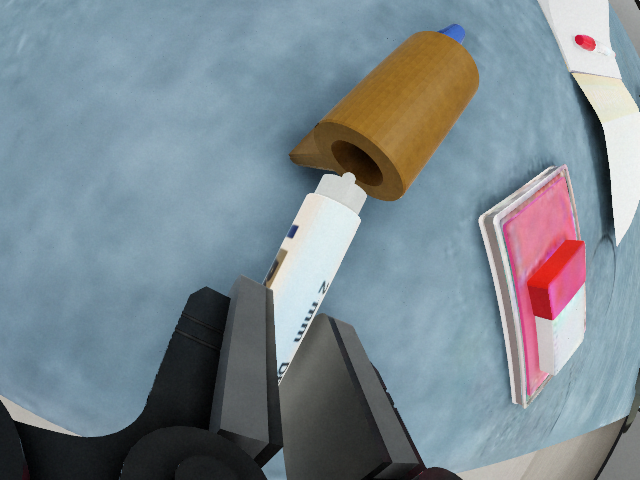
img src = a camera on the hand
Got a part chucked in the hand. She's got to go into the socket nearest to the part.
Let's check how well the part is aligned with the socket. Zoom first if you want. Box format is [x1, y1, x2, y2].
[170, 90, 450, 370]
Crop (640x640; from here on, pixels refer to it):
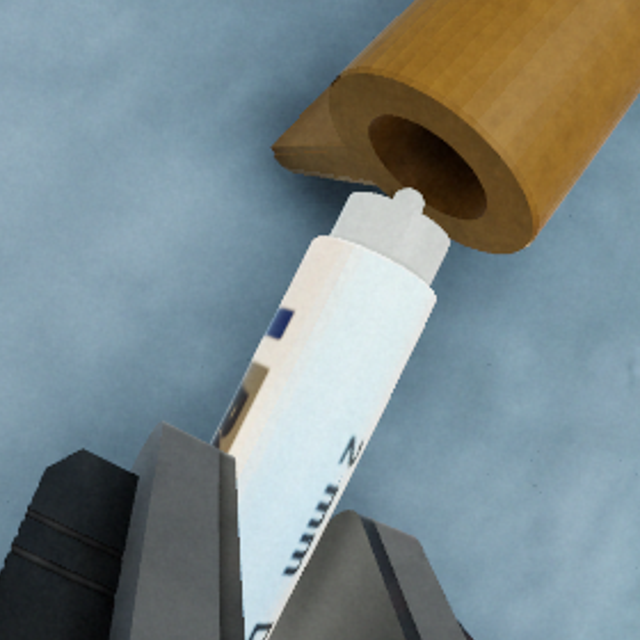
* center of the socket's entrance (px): (426, 169)
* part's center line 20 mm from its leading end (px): (324, 371)
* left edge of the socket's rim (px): (369, 122)
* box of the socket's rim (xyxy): [368, 115, 486, 219]
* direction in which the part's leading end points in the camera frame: [0.44, -0.89, 0.10]
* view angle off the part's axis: 71°
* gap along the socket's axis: 3 mm
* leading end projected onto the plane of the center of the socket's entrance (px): (430, 172)
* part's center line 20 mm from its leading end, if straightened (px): (285, 345)
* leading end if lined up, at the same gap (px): (410, 187)

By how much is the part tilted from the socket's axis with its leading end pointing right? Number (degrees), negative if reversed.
-13

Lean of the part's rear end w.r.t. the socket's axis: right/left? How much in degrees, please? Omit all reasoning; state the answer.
13° right
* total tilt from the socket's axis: 13°
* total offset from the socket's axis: 1 mm
